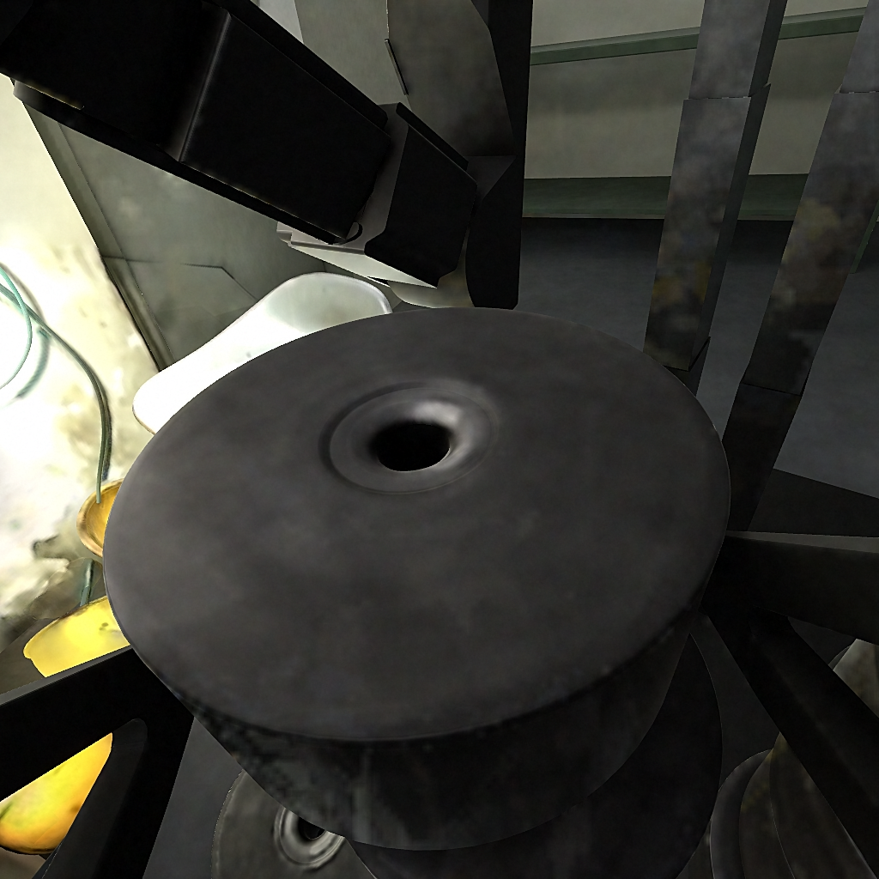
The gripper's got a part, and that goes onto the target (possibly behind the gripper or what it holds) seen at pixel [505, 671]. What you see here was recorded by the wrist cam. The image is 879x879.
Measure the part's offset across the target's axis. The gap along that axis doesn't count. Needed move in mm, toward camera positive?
7 mm

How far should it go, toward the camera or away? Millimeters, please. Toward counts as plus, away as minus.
+7 mm

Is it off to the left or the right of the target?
left
